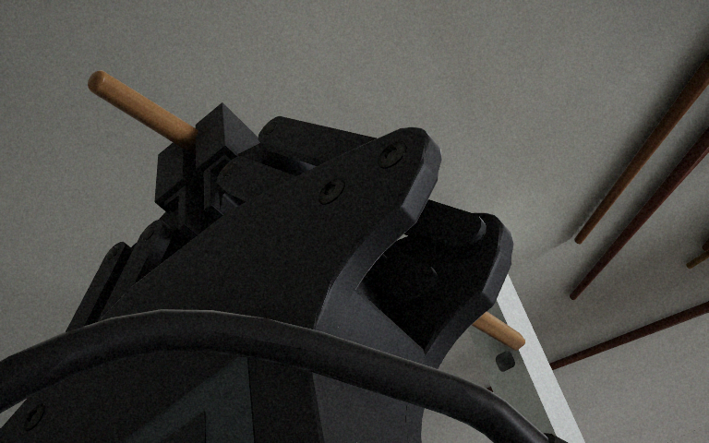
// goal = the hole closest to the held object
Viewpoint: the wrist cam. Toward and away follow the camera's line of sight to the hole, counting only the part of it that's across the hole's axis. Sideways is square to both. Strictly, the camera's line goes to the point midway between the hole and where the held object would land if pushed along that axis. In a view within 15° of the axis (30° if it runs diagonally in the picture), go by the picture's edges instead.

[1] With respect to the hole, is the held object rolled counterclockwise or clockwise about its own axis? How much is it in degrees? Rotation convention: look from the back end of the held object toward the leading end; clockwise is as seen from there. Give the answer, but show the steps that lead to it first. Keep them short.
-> Across its leading end, its midline runs from (511, 346) to (523, 336)
Matched to the hole, that would run from (510, 345) to (524, 338)
So it's rolled about 13° counterclockwise
=> Counterclockwise, 13°
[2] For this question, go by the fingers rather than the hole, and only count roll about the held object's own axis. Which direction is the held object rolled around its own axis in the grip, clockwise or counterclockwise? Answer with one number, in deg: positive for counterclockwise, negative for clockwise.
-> 6
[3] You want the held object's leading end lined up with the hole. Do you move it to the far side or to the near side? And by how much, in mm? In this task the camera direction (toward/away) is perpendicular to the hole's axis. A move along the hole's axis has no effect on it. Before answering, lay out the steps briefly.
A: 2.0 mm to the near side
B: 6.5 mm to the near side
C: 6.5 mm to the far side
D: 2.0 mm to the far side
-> Leading end at (517, 341), hole at (505, 361)
Gap along the axis ≈ 3.9 mm
Pushed straight in, it lands at (520, 343)
Its miss has a component of 4.4 px to the near side
Scale that way ≈ 2.18 px/mm
Offset = 4.4 / 2.18 = 2.0 mm
=> D
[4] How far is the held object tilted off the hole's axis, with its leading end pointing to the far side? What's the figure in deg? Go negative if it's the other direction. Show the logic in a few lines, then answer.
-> If it were straight, the held object would be seen about 23° from end-on
It's seen about 22° from end-on
Its back end leans 23 - 22 = 1° to the near side, so its leading end points to the far side
=> 1
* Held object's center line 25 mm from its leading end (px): (496, 329)
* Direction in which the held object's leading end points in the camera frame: [0.50, 0.33, 0.80]
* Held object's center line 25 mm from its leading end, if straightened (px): (495, 328)
